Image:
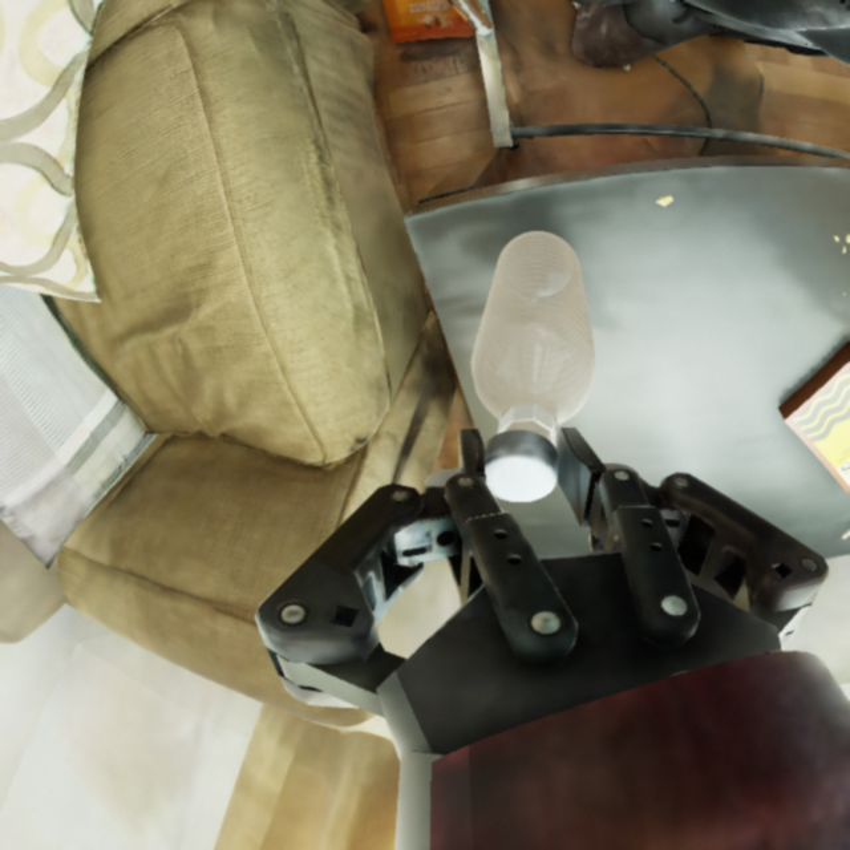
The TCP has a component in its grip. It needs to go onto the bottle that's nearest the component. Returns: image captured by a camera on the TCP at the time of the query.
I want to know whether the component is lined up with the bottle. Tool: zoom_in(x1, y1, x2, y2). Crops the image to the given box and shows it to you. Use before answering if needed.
zoom_in(440, 370, 580, 510)
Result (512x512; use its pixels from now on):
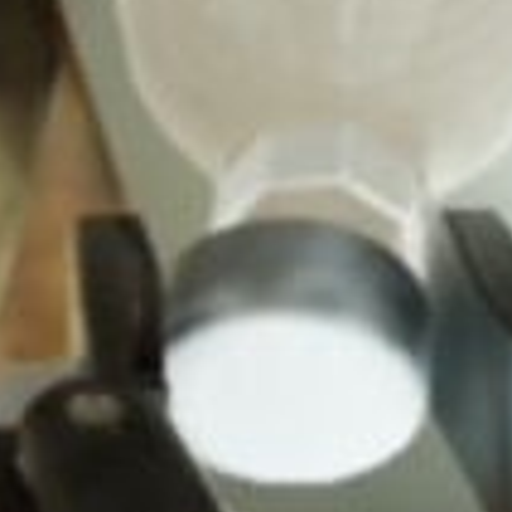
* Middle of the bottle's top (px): (316, 256)
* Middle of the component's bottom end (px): (292, 312)
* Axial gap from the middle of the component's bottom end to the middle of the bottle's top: 9.0 mm
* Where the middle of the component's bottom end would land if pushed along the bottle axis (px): (298, 255)
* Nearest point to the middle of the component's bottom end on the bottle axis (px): (311, 313)
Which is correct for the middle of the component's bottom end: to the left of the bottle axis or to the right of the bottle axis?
Left
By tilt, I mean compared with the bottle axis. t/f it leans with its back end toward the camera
false
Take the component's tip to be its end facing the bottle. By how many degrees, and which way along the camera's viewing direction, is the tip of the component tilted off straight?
4.0° toward the camera
